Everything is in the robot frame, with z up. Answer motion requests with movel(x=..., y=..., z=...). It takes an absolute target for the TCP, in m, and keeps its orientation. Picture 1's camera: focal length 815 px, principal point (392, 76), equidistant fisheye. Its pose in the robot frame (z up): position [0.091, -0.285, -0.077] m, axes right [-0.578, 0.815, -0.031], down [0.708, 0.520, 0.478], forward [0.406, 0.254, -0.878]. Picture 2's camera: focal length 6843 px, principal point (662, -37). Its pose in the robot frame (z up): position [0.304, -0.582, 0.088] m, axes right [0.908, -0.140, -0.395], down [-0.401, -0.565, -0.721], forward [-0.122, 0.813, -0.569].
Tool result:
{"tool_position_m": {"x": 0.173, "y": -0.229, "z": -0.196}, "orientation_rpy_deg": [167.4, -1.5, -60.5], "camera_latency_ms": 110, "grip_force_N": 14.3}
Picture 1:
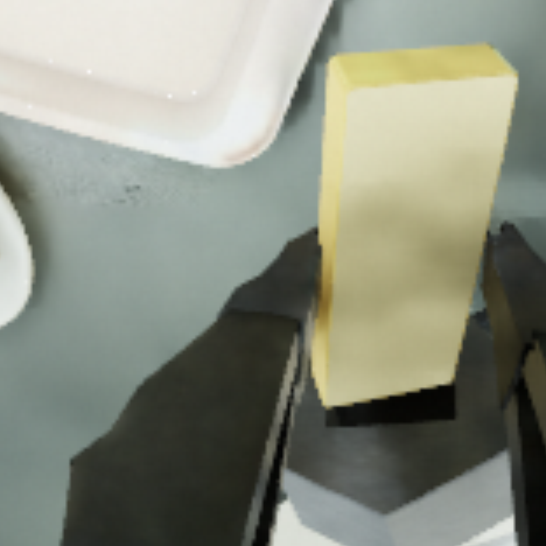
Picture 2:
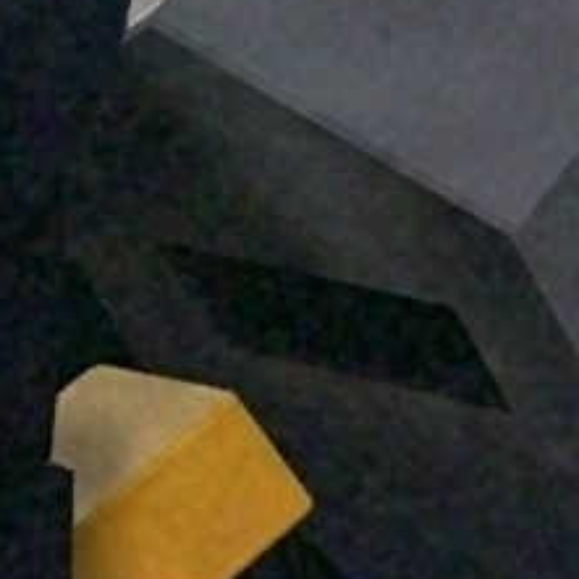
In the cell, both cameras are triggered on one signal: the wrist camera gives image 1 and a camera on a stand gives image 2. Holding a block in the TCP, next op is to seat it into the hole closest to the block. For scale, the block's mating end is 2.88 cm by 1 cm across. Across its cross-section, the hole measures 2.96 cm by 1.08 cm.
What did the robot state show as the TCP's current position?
{"x": 0.173, "y": -0.229, "z": -0.196}
